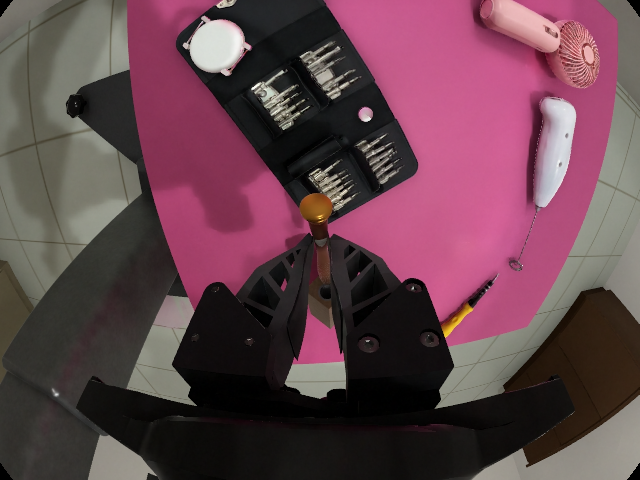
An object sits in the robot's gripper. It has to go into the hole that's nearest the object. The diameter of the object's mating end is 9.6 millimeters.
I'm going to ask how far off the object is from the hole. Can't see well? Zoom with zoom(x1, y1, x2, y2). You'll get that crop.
zoom(270, 220, 370, 320)
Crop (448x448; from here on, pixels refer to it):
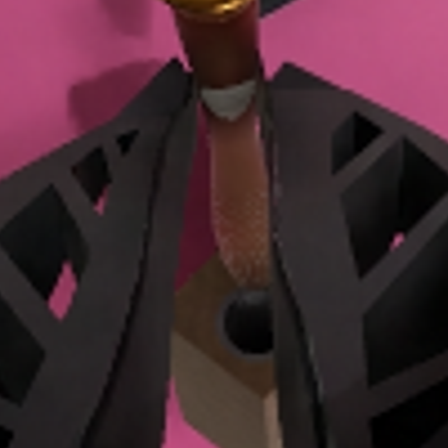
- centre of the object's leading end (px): (253, 274)
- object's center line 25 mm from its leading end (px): (245, 218)
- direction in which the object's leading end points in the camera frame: [0.07, 0.46, 0.88]
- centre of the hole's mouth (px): (257, 322)
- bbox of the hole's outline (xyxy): [223, 291, 291, 354]
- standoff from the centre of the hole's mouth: 9 mm
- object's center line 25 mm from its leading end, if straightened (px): (248, 203)
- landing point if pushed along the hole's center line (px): (255, 297)
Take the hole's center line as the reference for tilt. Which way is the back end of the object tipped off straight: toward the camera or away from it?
The back end is tipped toward the camera.
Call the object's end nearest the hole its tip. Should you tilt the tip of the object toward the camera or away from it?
toward
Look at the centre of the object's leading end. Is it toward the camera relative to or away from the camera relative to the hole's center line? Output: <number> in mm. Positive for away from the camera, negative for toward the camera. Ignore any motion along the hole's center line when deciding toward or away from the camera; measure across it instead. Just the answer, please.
5
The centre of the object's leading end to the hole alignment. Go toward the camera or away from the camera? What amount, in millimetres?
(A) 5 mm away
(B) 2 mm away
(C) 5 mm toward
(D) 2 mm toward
C
